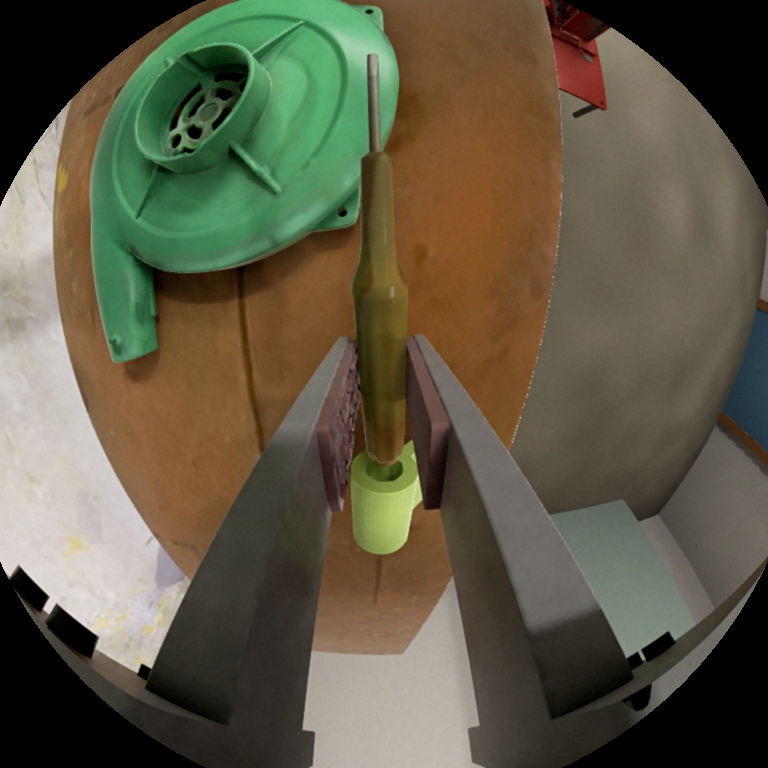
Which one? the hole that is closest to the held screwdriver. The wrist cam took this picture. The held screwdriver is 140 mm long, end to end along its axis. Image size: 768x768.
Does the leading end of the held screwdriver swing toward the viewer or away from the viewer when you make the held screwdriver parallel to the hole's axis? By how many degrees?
5° toward
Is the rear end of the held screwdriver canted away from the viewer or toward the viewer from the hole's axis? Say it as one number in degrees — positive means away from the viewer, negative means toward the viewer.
-5
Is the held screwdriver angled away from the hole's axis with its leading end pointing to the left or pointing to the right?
right
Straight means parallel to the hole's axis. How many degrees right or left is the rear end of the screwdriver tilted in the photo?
4° left.
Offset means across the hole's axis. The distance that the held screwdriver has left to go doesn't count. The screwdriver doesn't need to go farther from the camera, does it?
Yes, it does.
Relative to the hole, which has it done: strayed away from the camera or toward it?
toward
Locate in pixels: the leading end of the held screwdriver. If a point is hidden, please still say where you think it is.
(385, 460)
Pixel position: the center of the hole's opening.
(384, 468)
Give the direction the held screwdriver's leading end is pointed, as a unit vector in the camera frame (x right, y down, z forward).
[0.03, 0.84, 0.54]
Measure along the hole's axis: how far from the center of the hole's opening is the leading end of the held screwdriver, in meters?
0.0081 m
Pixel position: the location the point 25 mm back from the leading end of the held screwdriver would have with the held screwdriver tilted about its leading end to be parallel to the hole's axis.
(388, 408)
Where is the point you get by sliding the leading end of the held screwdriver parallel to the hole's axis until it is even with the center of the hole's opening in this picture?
(384, 474)
